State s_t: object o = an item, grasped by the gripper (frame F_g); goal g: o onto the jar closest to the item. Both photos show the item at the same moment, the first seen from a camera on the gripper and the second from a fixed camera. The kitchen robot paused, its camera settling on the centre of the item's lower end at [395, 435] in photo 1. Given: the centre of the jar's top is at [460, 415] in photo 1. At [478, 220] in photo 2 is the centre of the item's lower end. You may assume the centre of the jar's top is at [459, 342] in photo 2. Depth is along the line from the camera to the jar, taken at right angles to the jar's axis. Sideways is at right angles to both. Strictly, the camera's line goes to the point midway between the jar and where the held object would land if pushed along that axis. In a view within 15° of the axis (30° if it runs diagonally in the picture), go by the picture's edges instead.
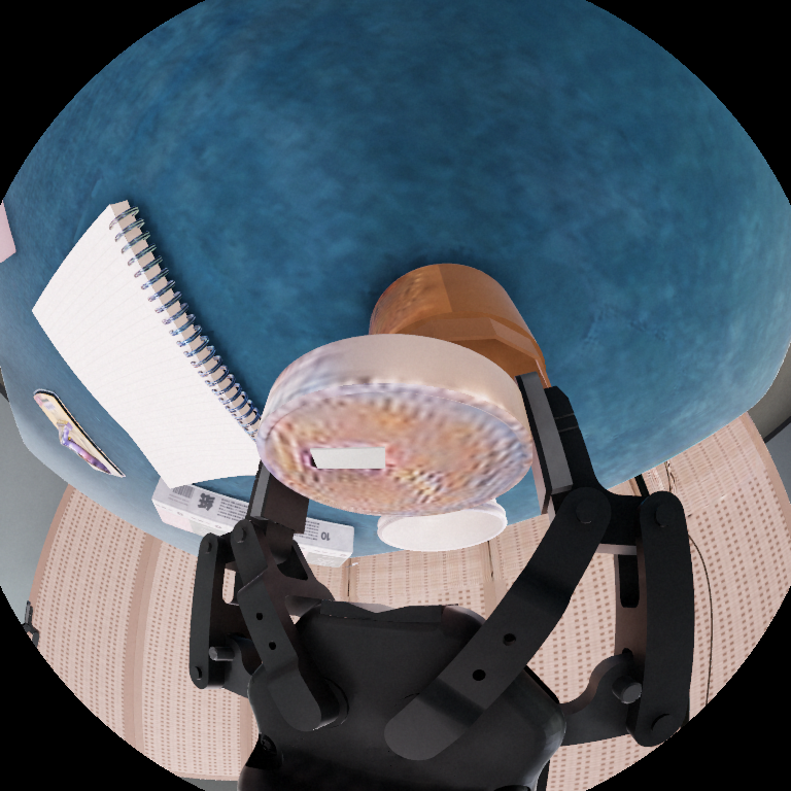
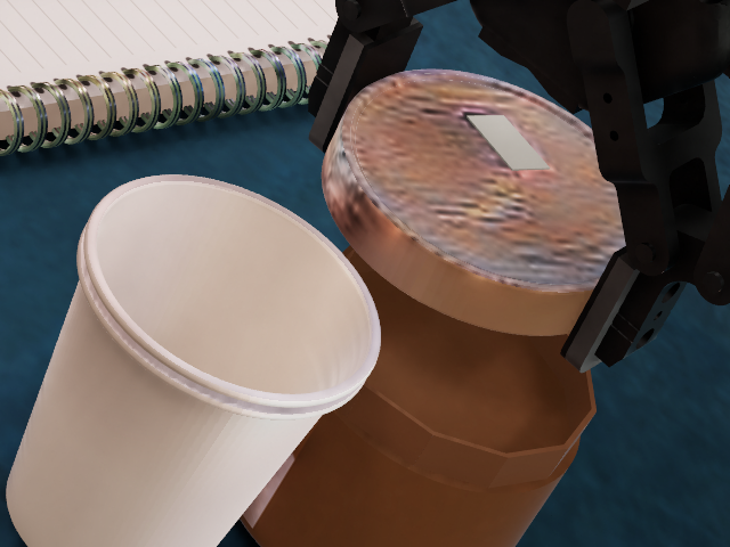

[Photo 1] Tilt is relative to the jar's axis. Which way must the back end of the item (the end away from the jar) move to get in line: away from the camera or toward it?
Toward it
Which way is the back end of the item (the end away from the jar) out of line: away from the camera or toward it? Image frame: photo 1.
Away from the camera
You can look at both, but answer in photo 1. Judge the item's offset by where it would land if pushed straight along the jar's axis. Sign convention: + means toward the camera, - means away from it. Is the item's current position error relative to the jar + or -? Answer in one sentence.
The error is +.
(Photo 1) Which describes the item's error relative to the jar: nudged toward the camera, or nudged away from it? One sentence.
It's nudged toward the camera.
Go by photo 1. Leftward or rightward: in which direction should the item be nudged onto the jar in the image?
Rightward
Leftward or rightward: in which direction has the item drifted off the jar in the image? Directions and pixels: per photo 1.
Leftward
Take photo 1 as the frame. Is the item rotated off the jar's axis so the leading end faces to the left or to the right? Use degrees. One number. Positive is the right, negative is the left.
2
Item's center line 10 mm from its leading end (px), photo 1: [394, 462]
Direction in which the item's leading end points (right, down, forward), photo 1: [0.04, -0.76, 0.64]
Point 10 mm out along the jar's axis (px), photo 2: [477, 314]
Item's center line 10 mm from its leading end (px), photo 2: [492, 190]
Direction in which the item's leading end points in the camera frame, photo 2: [-0.33, 0.72, 0.61]
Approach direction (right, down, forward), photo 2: [-0.42, 0.70, 0.58]
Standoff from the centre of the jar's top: 18 mm
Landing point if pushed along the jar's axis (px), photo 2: [447, 269]
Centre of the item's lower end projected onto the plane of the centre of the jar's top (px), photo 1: [396, 396]
